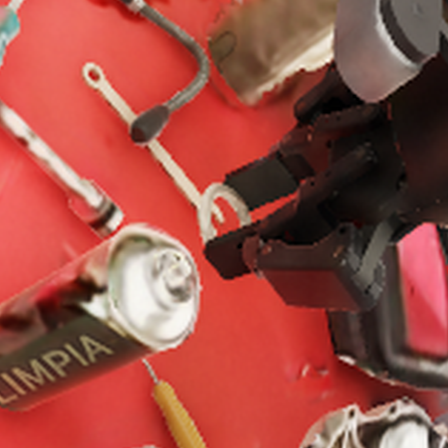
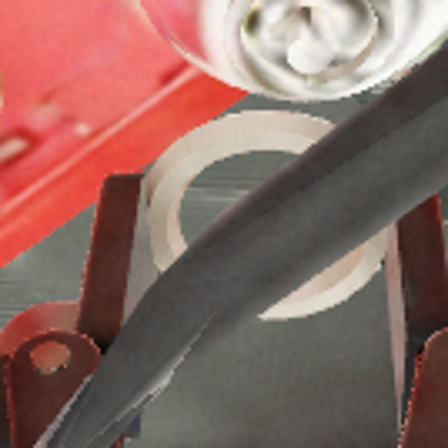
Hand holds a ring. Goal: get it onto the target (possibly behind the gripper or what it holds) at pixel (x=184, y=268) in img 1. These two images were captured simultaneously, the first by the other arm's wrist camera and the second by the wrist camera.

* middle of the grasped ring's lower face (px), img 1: [222, 228]
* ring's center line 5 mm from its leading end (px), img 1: [230, 225]
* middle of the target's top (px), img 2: [310, 55]
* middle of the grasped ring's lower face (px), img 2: [268, 209]
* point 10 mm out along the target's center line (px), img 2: [311, 94]
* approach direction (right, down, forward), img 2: [0.02, -0.78, 0.63]
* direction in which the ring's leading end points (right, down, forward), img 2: [0.04, -0.68, 0.73]
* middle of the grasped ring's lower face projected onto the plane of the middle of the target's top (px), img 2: [268, 76]
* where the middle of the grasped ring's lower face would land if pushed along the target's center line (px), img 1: [182, 251]
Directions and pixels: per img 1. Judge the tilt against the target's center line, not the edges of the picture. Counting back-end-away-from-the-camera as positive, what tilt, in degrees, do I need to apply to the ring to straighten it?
-5 degrees
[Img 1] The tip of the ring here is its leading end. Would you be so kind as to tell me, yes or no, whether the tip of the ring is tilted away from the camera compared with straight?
No
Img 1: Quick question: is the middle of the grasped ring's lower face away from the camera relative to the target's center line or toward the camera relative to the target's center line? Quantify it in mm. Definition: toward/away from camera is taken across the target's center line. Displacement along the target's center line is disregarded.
away, 4.0 mm
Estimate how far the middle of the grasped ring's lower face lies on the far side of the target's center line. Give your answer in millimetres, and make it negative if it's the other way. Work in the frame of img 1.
4.0
